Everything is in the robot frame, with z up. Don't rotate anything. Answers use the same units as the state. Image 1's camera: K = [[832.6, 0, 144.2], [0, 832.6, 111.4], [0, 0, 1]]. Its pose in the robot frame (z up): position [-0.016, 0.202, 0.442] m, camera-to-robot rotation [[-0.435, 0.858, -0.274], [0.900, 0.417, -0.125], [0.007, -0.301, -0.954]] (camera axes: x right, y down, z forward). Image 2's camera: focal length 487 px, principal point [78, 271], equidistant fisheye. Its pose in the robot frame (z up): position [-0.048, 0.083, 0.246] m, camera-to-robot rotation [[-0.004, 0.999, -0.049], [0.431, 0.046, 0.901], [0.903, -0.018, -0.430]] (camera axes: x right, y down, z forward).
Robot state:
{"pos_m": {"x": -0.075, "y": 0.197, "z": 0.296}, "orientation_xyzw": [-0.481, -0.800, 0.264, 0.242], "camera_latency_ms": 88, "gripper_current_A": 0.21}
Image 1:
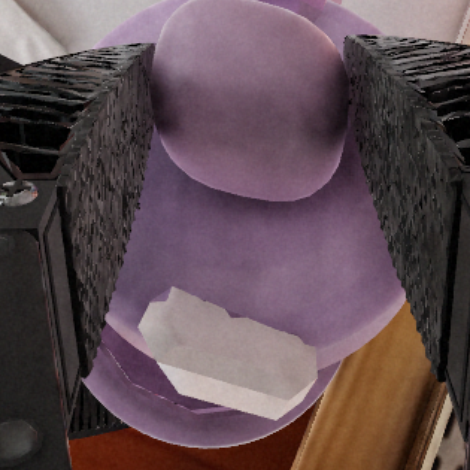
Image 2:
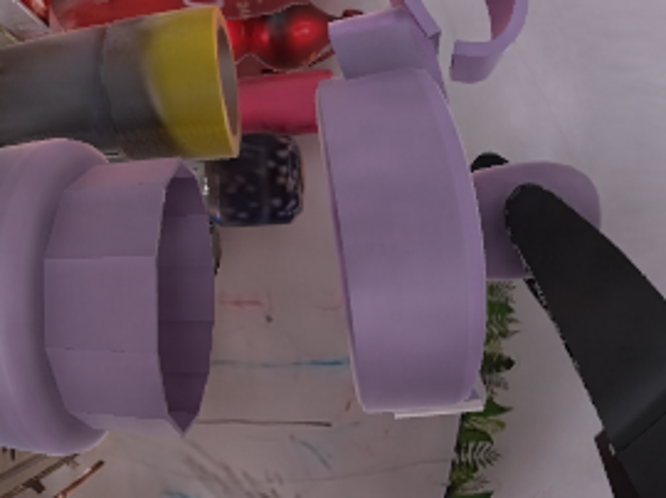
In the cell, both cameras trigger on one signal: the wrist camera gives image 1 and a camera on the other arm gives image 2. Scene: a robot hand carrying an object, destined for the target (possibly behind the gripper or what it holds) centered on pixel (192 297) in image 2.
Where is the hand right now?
{"x": -0.075, "y": 0.197, "z": 0.296}
